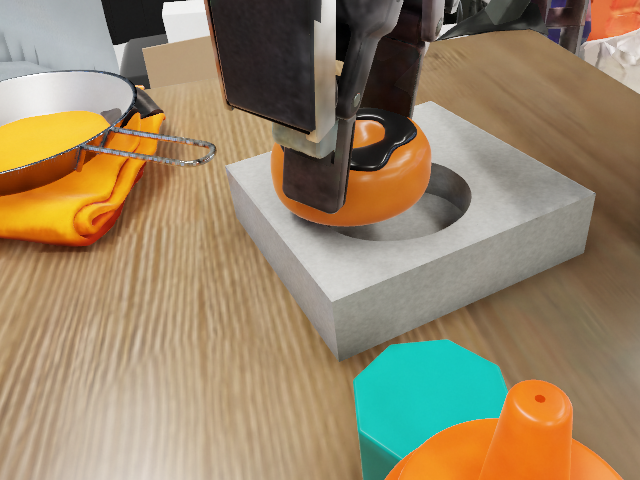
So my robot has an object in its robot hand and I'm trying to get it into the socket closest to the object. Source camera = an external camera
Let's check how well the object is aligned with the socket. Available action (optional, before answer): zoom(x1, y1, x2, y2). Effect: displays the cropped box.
zoom(120, 10, 500, 390)
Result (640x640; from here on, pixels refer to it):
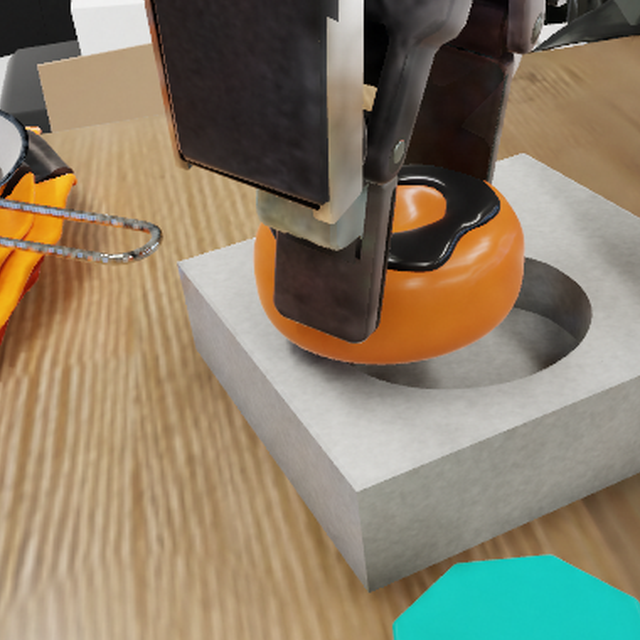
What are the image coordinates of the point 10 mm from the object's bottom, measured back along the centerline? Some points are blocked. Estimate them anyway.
(388, 266)
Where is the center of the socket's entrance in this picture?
(456, 313)
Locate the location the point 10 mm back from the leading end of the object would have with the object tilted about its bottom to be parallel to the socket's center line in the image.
(387, 266)
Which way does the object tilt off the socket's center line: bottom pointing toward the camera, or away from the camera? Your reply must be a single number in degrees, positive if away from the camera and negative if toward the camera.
0.6
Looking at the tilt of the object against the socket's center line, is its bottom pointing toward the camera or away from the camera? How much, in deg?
away, 0.6 degrees
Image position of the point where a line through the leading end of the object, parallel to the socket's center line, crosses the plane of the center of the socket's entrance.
(391, 319)
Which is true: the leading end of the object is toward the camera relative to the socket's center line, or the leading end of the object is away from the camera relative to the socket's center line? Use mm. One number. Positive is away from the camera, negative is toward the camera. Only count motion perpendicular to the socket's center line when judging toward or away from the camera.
-0.7
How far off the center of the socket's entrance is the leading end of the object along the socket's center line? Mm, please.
4.6 mm
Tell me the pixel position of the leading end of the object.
(390, 302)
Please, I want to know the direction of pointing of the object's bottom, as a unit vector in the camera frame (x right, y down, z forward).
[0.07, 0.80, 0.60]
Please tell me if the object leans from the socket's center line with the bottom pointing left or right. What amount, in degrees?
left, 1.8 degrees
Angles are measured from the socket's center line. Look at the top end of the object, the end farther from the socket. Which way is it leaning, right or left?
Right
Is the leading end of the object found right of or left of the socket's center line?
left
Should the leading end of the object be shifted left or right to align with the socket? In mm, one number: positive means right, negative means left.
15.6
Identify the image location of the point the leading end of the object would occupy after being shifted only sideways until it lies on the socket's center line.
(456, 296)
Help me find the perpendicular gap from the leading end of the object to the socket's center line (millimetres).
15.6 mm
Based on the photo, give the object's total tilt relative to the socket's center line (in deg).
1.8 degrees
